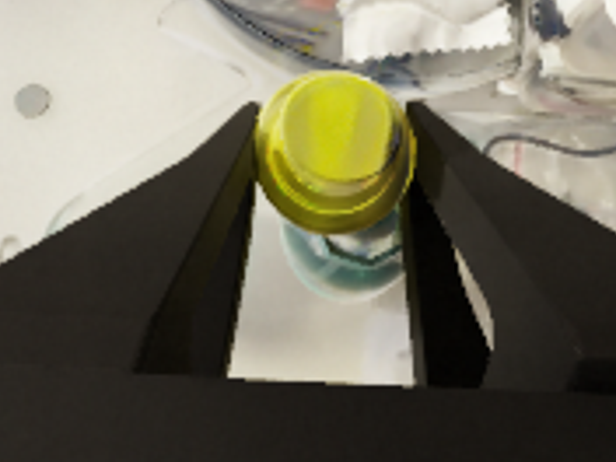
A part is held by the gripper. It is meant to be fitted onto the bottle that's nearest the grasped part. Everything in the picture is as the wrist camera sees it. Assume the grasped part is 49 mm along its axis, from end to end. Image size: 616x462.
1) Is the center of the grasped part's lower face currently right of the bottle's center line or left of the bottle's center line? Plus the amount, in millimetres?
Left, 8 mm
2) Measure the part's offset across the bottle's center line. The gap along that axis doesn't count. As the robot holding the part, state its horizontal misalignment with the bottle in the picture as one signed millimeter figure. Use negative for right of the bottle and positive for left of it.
+8 mm
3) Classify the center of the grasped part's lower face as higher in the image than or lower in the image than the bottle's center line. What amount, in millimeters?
Higher, 8 mm
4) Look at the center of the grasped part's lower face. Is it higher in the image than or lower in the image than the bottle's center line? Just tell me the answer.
Higher
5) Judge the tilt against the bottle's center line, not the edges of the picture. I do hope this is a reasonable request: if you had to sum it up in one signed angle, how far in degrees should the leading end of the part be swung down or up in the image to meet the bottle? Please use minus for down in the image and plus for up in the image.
-4.9°
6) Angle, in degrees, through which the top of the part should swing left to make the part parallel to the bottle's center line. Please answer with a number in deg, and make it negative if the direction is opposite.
-0.8
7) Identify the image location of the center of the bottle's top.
(366, 209)
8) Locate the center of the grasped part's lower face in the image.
(329, 163)
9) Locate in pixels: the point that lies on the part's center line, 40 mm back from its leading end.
(338, 137)
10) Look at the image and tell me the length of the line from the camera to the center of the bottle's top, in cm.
14.8 cm
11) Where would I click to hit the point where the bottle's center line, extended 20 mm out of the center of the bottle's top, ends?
(376, 196)
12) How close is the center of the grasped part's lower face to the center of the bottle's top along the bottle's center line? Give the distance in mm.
Hard to tell from nearly end-on: probably 3 to 19 mm. A look from the side would help.
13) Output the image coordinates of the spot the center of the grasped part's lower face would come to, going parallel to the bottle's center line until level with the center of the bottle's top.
(327, 170)
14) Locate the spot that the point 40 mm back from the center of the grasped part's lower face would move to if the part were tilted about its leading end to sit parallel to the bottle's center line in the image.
(341, 114)
